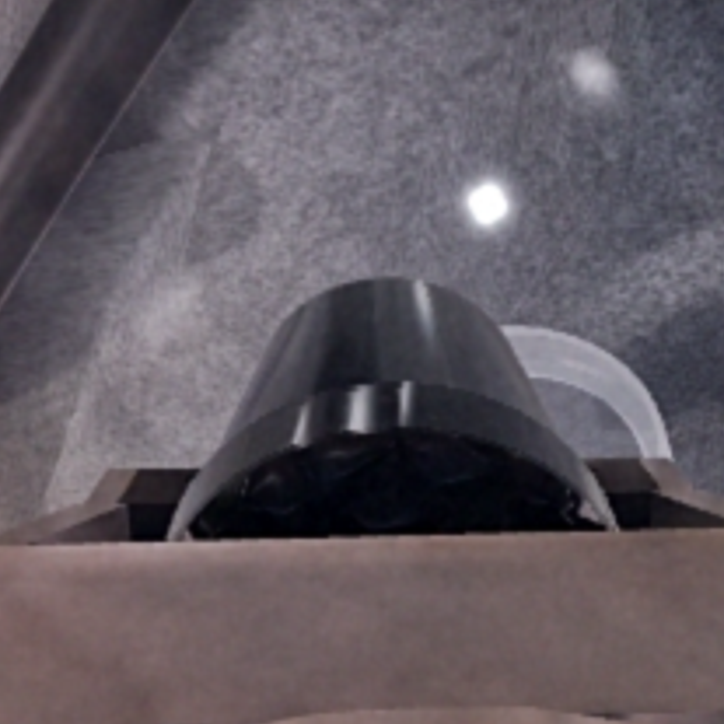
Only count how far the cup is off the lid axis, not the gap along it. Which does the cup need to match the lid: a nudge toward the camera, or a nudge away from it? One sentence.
It needs a nudge away from the camera.
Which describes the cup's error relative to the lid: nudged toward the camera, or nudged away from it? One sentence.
It's nudged toward the camera.
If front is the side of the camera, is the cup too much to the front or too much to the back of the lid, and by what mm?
Too much to the front, 29.5 mm.
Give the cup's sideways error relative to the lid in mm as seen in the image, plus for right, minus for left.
-21.8 mm
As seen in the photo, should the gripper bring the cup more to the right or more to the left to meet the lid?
It should bring it more to the right.
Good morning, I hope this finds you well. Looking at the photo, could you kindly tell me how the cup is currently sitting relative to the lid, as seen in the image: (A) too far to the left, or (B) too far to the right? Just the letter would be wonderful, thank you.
A
